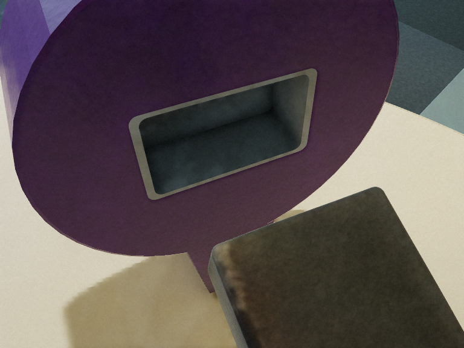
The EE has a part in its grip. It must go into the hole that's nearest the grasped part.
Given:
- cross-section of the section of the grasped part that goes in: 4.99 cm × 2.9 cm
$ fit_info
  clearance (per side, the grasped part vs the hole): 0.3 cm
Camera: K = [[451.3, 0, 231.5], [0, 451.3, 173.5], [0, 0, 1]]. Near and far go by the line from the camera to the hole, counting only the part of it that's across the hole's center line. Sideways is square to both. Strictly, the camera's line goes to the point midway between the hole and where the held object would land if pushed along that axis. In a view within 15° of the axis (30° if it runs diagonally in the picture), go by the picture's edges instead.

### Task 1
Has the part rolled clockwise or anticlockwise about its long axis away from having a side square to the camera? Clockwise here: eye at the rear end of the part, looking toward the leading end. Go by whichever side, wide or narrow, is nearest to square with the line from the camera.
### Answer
clockwise
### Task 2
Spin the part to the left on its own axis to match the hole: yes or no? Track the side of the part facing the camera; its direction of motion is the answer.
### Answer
no
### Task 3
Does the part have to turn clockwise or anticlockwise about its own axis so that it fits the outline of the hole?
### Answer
clockwise
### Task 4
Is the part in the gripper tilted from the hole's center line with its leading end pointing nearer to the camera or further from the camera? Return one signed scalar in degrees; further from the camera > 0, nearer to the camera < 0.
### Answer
-19
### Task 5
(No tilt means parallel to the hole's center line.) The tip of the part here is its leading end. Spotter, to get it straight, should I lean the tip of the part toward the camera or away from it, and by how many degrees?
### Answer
Away from the camera, 19°
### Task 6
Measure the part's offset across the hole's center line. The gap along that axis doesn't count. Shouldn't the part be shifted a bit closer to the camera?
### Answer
Yes
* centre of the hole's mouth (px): [230, 136]
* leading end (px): [287, 224]
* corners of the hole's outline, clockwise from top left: [137, 120], [311, 70], [300, 147], [155, 196]
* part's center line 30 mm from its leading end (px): [336, 329]
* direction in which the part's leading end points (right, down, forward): [-0.39, -0.87, 0.30]
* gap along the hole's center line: 36.8 mm
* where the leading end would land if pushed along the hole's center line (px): [234, 139]
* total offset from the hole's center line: 2.9 mm
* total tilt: 20°
